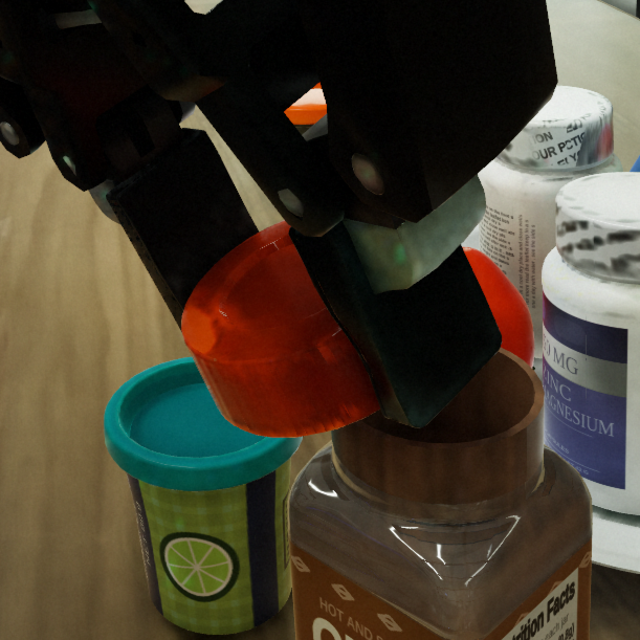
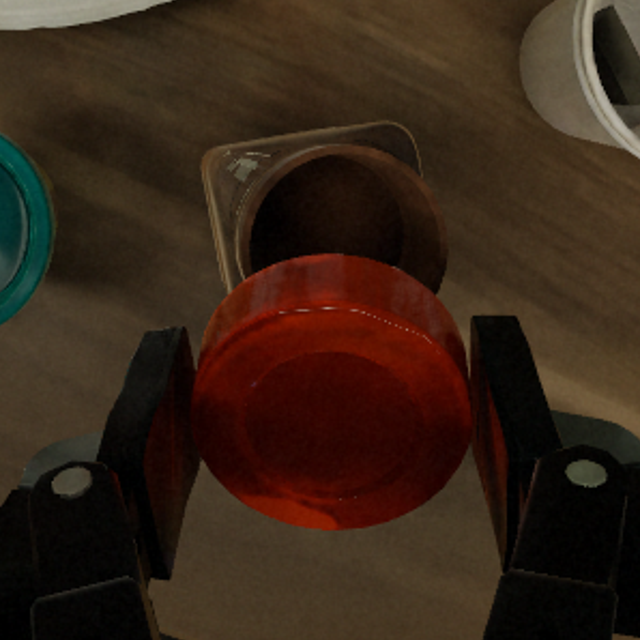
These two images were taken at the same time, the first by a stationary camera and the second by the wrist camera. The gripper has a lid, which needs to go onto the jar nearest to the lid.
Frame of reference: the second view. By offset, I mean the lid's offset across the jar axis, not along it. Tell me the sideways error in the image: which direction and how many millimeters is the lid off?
Left, 4.6 mm
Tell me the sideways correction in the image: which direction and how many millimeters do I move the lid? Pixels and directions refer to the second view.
Right, 4.6 mm
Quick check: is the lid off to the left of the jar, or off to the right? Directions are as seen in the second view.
It's off to the left.
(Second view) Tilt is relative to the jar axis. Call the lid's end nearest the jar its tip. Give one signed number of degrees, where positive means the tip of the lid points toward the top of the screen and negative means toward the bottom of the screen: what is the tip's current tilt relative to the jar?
18
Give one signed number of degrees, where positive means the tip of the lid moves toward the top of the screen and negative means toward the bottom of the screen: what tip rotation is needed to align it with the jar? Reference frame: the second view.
-18
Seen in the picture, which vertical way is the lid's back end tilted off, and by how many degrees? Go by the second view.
Down, 18°
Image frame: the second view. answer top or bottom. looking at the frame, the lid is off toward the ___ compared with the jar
bottom
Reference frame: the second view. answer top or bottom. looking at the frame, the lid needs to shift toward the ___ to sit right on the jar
top
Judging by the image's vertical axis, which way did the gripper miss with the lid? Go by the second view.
Down
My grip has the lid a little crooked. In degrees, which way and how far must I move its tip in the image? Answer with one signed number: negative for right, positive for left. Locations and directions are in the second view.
10°
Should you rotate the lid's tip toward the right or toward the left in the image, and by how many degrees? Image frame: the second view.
Toward the left, 10°
